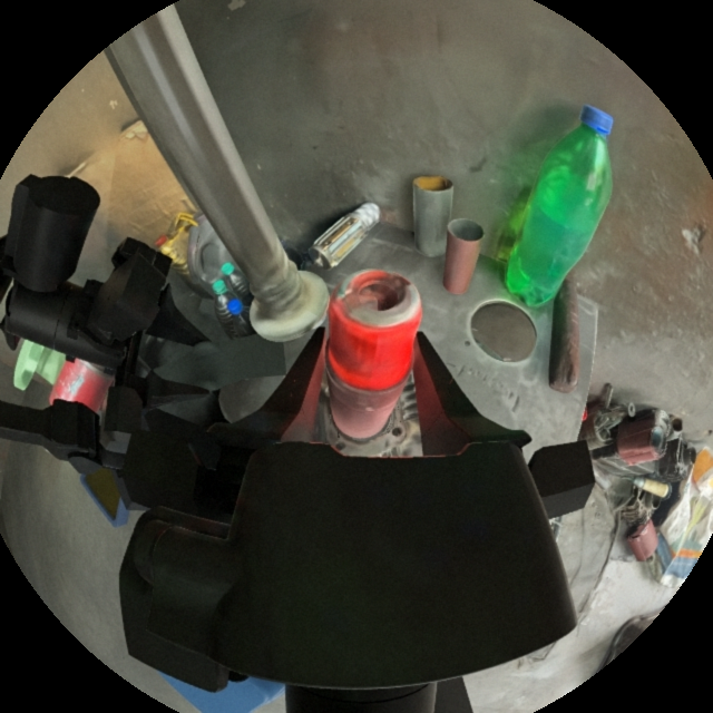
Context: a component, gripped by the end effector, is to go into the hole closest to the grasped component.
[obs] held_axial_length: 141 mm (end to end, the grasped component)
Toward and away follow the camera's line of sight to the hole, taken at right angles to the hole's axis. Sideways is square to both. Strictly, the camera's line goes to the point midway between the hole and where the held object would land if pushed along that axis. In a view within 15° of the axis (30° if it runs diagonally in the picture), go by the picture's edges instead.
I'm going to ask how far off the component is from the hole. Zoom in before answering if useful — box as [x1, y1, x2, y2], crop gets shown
[200, 220, 440, 460]
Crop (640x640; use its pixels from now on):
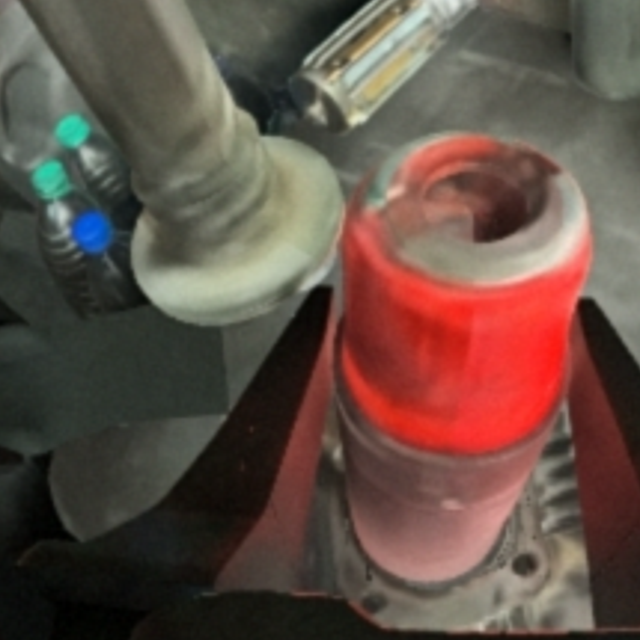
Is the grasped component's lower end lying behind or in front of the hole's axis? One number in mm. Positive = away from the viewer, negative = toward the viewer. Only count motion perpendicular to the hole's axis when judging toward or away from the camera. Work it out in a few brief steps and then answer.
Lower end at (426, 510), hole at (433, 517)
Gap along the axis ≈ 12.6 mm
Pushed straight in, it lands at (432, 519)
Its miss has a component of 0.9 px toward the viewer
Scale that way ≈ 2.92 px/mm
Offset = 0.9 / 2.92 = 0.3 mm
=> -0.3
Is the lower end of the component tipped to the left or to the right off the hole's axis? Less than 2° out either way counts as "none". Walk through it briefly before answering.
Lower end at (426, 510)
50 mm back along its center line: (437, 446)
If it were straight, that would be at (398, 461)
The difference has a component of 41.7 px to the right
At about 4.03 px/mm, that's 41.7 / 4.03 = 10.3 mm
Its tail end leans asin(10.3 / 50) = 12° that way, so its lower end points to the left
=> left
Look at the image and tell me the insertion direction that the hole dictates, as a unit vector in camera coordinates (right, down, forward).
[0.15, 0.42, 0.89]
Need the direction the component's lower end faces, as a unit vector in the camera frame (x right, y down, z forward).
[-0.04, 0.50, 0.87]
